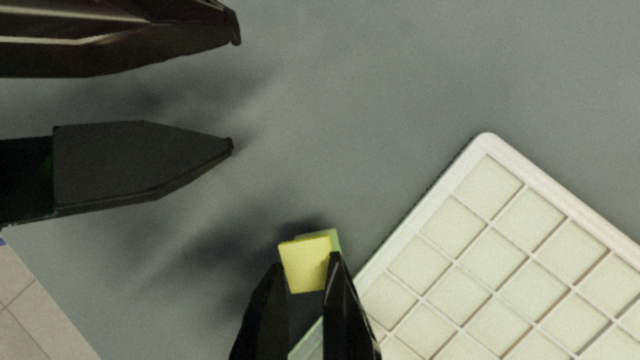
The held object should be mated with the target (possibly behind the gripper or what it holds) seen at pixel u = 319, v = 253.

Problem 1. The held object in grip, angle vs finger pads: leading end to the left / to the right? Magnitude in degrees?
Can't tell exactly from this view: probably between 30 degrees left and 9 degrees right. I'd look again from closer, or from another side.
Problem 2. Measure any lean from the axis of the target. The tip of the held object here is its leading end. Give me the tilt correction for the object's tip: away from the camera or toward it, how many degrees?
Away from the camera, 6°
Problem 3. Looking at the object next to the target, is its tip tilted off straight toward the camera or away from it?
Its tip is tilted off toward the camera.
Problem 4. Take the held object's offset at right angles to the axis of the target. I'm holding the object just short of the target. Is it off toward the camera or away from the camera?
It's off toward the camera.
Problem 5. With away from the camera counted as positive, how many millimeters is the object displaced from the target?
-5.9 mm
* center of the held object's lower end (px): [310, 263]
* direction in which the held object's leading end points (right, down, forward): [0.20, -0.16, 0.97]
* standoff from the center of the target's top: 31.9 mm
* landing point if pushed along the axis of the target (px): [317, 243]
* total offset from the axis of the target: 6.7 mm
